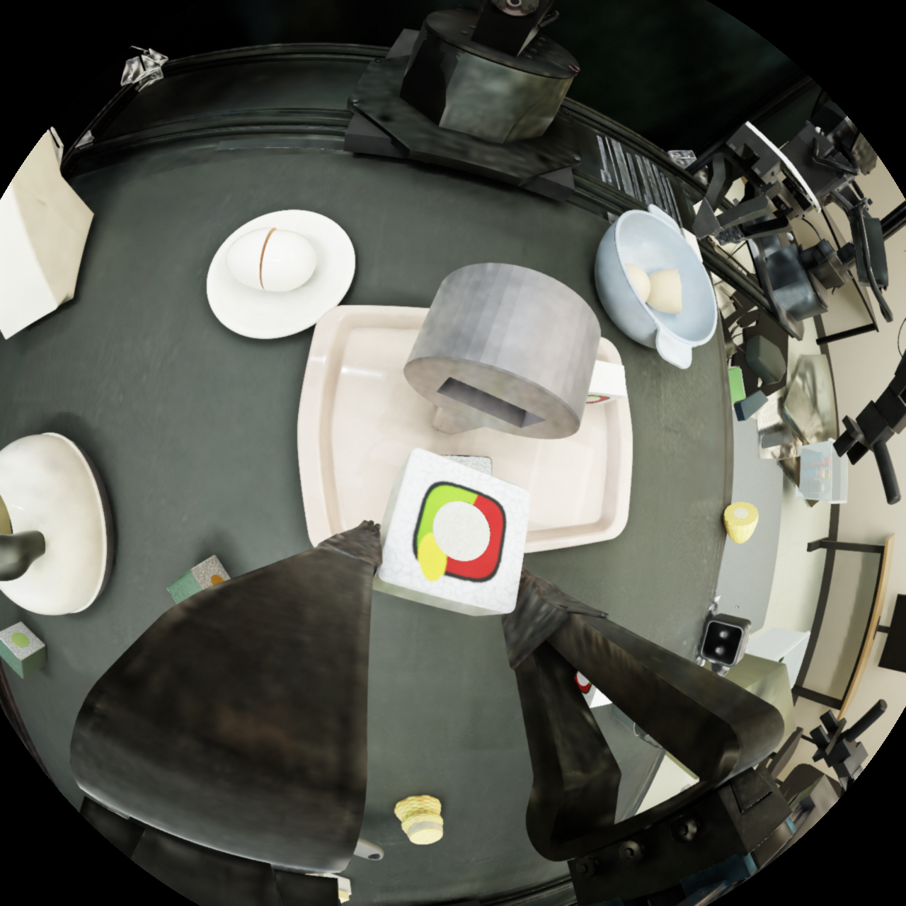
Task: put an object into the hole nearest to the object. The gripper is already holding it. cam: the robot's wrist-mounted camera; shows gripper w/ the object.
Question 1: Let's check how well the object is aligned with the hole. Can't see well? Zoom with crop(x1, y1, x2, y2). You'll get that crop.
crop(280, 230, 700, 650)
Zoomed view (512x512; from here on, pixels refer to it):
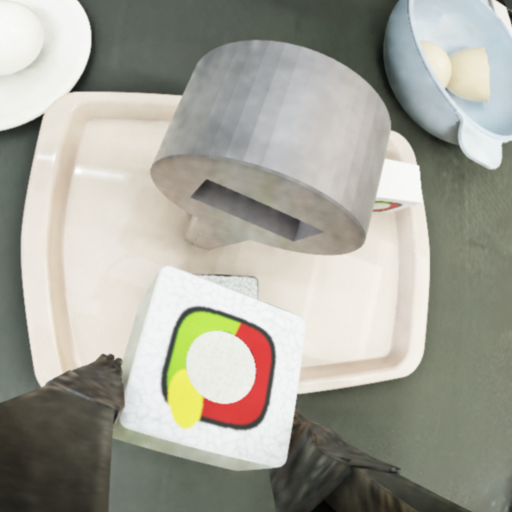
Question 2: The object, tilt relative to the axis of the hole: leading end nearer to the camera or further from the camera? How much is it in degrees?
further, 23 degrees
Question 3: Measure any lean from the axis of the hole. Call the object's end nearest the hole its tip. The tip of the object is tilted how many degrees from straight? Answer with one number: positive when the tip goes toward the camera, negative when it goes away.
-23°
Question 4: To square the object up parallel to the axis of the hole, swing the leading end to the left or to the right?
right
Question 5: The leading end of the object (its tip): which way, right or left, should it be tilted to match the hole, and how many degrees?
Right, 6°
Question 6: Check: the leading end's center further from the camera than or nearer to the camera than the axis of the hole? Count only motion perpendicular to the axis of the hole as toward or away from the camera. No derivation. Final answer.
nearer
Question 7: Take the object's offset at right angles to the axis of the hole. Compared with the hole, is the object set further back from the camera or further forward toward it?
Further forward
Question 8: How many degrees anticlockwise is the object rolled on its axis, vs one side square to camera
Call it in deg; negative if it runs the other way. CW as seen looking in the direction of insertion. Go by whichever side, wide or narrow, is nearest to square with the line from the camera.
-17
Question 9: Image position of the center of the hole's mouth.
(255, 213)
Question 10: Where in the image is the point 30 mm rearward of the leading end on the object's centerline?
(195, 424)
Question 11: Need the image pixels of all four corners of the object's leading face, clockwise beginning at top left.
(163, 261), (306, 316), (266, 342), (141, 298)
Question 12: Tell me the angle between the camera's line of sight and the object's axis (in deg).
63 degrees
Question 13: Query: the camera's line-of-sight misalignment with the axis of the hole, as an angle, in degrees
72 degrees
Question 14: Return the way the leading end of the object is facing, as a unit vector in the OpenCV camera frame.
[0.20, -0.83, 0.52]
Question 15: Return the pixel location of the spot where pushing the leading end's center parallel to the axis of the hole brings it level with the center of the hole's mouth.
(260, 191)
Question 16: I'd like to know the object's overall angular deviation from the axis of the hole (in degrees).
24 degrees
